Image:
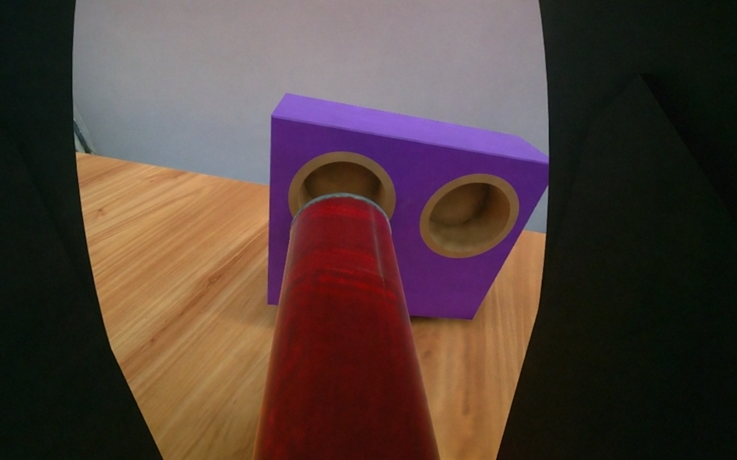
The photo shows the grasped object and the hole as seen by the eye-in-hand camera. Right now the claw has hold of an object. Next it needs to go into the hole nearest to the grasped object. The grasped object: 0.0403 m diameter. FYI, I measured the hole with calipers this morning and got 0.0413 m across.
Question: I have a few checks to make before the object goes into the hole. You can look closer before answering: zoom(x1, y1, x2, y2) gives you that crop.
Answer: zoom(90, 50, 490, 450)
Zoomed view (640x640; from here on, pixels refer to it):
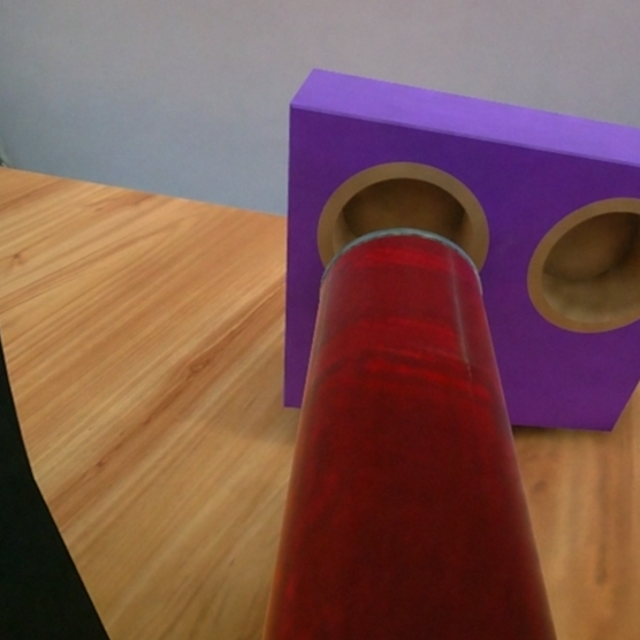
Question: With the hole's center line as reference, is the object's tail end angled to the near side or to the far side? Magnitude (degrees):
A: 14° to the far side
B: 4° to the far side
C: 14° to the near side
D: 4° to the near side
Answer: B
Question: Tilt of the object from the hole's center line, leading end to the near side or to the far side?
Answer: near side
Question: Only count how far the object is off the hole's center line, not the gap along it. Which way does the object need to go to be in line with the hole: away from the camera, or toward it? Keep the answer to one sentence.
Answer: It needs to go toward the camera.
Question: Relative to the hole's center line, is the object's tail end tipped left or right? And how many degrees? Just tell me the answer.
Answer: 1° right
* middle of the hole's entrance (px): [404, 244]
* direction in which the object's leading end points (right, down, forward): [-0.08, -0.62, 0.78]
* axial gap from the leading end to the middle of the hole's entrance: 24.5 mm
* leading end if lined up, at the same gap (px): [404, 292]
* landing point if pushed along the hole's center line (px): [401, 247]
